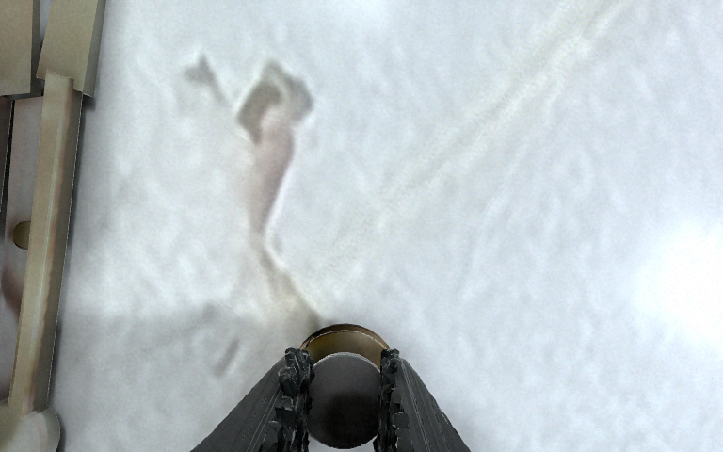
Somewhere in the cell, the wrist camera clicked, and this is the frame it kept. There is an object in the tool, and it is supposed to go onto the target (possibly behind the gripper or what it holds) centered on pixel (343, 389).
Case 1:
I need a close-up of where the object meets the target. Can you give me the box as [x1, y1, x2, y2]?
[210, 232, 430, 452]
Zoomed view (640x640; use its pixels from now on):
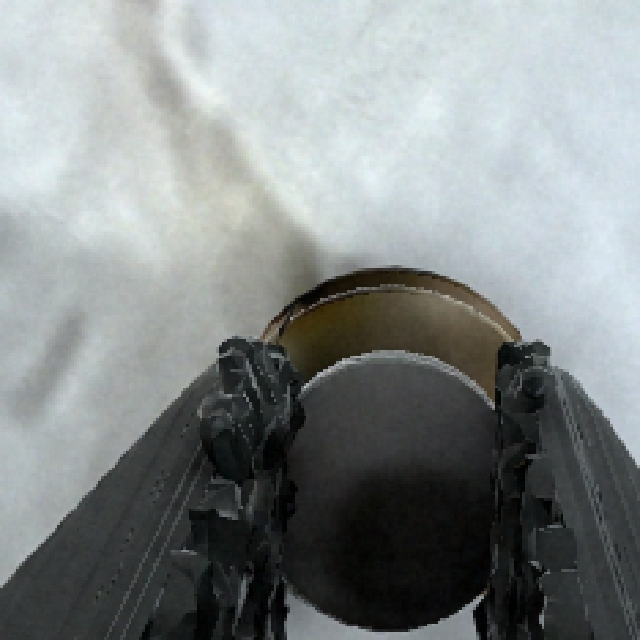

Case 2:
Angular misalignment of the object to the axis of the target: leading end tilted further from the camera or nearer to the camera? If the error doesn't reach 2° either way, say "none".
Further

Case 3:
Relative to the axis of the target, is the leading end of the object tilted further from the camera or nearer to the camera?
Further

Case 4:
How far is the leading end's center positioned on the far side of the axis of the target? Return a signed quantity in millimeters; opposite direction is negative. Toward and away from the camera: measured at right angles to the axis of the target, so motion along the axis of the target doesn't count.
-0.2

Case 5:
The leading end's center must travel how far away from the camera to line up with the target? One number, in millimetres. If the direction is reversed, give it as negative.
0.2
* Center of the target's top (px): (389, 457)
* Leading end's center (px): (390, 480)
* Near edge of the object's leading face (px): (396, 349)
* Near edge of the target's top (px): (396, 287)
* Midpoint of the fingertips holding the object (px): (393, 428)
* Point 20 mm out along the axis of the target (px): (384, 567)
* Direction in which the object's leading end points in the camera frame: [-0.01, 0.12, 0.99]
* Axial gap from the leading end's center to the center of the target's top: 5.4 mm
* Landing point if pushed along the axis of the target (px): (391, 455)
